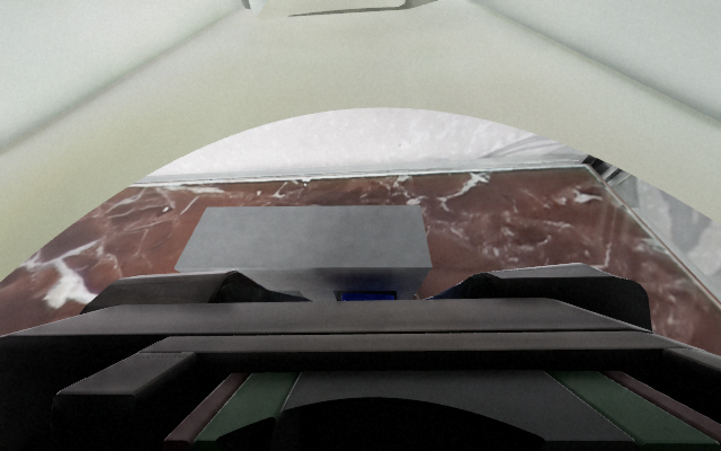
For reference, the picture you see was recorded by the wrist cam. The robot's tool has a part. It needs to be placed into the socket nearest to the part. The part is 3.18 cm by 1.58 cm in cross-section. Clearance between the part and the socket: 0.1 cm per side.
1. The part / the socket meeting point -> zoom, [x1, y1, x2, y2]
[310, 220, 440, 350]
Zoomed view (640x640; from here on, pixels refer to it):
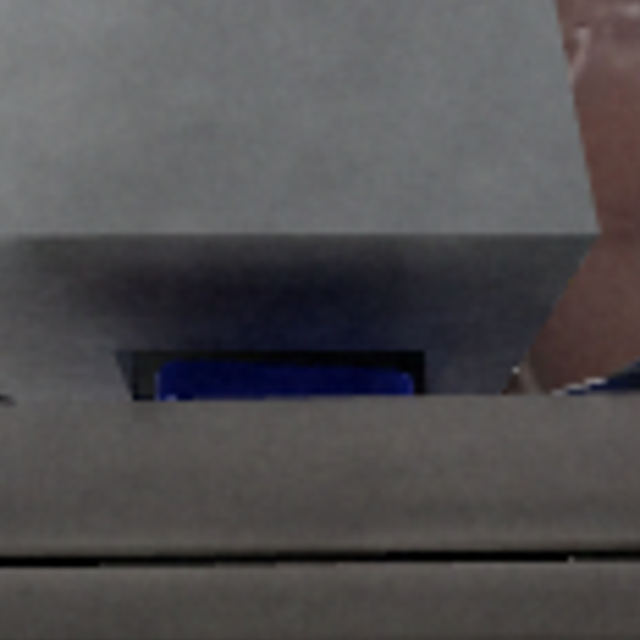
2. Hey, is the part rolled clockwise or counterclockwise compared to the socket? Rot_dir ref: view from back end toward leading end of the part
clockwise
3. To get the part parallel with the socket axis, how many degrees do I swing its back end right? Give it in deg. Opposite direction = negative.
-0.2
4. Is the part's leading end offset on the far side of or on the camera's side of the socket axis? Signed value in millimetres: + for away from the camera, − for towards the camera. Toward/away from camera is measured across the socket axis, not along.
-1.6
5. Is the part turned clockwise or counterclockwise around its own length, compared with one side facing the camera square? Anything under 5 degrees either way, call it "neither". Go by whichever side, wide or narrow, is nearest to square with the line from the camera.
clockwise
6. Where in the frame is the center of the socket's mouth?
(280,376)
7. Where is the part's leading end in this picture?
(282,377)
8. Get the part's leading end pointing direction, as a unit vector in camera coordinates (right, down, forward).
[0.00, -0.82, 0.57]
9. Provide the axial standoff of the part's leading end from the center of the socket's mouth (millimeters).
0.6 mm
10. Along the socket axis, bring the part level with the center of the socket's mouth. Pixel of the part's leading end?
(282,371)
